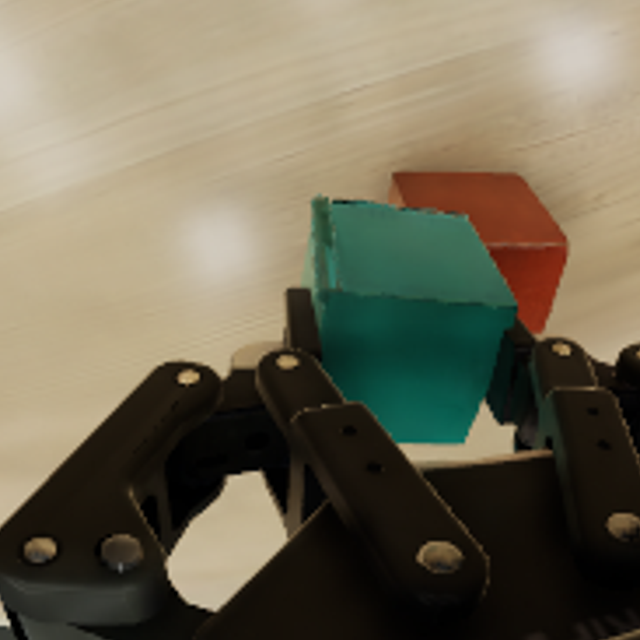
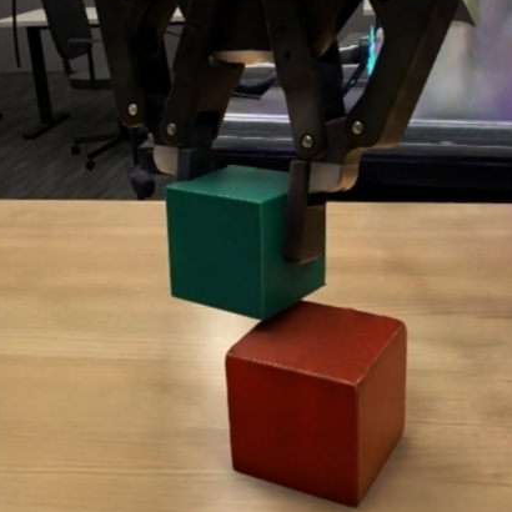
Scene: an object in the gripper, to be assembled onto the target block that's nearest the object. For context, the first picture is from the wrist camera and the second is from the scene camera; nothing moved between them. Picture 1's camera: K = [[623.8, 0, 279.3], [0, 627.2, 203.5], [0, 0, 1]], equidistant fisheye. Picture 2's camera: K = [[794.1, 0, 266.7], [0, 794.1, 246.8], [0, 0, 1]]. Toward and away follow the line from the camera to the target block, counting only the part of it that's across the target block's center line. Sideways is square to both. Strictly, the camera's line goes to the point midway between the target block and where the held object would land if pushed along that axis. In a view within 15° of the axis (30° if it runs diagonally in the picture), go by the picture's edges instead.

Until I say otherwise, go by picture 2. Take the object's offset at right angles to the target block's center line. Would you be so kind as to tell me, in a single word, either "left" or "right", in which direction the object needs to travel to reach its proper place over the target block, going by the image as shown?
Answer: right
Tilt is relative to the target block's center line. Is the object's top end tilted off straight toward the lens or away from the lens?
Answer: Away from the lens, 4 degrees.
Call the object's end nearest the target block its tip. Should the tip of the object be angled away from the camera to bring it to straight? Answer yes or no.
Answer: yes
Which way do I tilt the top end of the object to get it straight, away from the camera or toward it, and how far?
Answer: Toward the camera, 4 degrees
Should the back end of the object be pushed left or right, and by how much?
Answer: Left, 2°
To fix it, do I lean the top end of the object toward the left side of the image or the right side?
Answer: Left side
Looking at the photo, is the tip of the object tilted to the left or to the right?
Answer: To the left.
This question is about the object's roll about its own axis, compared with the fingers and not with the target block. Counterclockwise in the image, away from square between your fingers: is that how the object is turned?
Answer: No
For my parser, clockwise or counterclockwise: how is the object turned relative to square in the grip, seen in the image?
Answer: clockwise
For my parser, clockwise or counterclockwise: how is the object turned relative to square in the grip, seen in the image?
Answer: clockwise
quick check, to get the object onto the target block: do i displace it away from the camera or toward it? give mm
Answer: toward the camera, 32.5 mm
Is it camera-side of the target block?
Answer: No.
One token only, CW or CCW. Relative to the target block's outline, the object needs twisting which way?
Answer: CCW
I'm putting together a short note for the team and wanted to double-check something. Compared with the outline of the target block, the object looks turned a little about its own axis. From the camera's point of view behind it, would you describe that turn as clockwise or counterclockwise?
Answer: Clockwise
